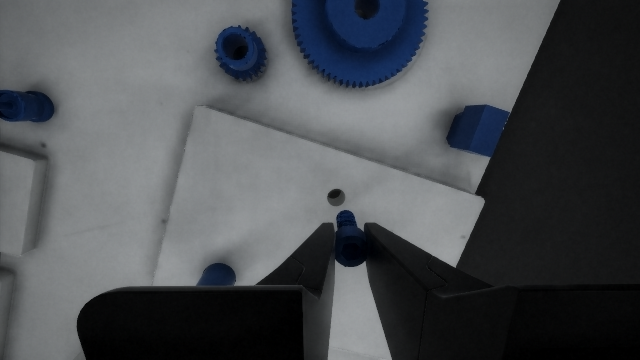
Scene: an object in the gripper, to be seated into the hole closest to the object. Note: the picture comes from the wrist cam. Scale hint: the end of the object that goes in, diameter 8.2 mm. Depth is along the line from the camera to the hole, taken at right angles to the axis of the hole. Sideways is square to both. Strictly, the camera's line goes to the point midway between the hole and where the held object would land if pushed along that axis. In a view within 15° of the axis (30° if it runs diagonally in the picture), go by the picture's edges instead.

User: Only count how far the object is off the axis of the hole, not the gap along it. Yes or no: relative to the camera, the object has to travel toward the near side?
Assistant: Yes

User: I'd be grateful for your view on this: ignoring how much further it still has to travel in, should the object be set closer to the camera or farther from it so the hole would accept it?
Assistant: closer

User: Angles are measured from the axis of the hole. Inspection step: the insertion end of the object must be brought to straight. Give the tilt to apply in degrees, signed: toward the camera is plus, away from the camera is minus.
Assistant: -2°

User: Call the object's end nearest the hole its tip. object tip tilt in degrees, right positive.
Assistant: 6

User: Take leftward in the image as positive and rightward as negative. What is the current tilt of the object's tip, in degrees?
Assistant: -6°
